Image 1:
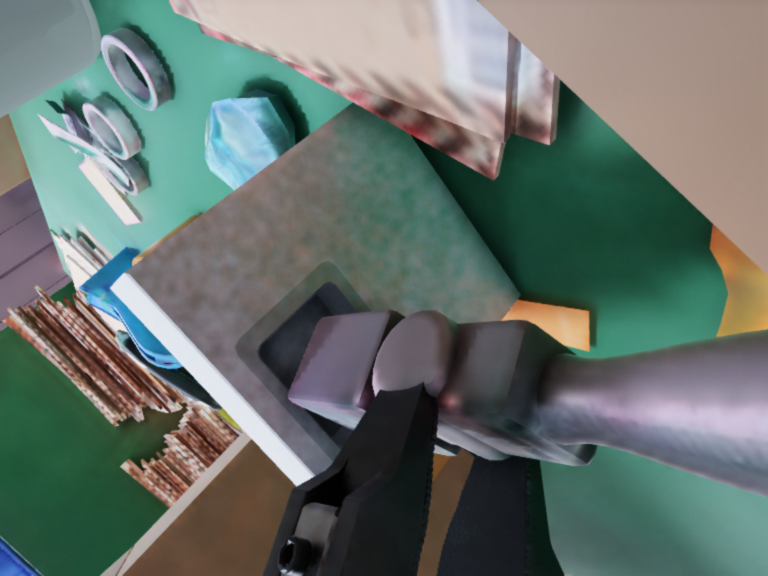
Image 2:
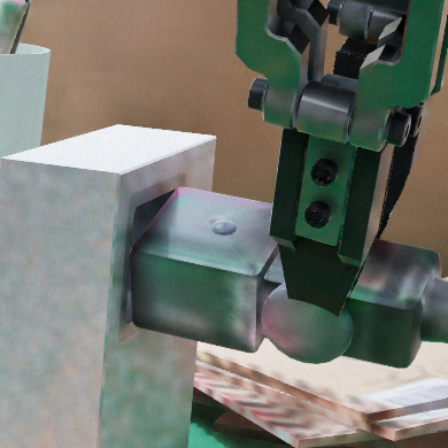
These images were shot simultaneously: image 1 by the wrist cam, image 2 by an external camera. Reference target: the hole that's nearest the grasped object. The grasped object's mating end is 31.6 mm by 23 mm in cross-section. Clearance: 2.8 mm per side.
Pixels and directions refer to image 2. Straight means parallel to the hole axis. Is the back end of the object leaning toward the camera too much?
Yes

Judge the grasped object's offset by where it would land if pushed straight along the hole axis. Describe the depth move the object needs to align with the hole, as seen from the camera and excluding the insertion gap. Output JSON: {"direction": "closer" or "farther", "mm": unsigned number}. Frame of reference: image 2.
{"direction": "farther", "mm": 5}

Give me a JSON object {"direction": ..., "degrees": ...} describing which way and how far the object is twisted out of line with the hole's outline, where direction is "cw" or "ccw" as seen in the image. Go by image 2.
{"direction": "ccw", "degrees": 22}

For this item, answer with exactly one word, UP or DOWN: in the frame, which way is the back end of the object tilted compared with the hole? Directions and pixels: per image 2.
DOWN
